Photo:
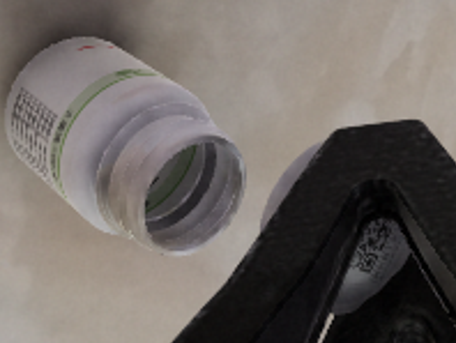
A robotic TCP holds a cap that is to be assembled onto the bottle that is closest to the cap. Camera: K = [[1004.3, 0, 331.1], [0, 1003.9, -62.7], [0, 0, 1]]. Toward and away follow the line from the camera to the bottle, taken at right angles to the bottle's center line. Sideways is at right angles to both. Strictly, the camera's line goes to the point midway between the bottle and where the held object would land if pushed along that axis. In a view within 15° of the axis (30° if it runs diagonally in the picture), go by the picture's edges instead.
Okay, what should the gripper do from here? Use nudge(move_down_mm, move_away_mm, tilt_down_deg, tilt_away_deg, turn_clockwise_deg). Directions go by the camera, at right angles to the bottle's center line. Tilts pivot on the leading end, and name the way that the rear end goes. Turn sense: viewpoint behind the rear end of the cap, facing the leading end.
nudge(10.2, -7.5, 0, -4, 0)
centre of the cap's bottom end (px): (320, 208)
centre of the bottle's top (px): (194, 197)
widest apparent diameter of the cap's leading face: 163 px
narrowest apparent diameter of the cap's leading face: 98 px
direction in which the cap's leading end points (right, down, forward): [-0.67, -0.26, 0.70]
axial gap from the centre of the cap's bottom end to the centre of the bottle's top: 18.6 mm
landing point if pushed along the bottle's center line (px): (254, 165)
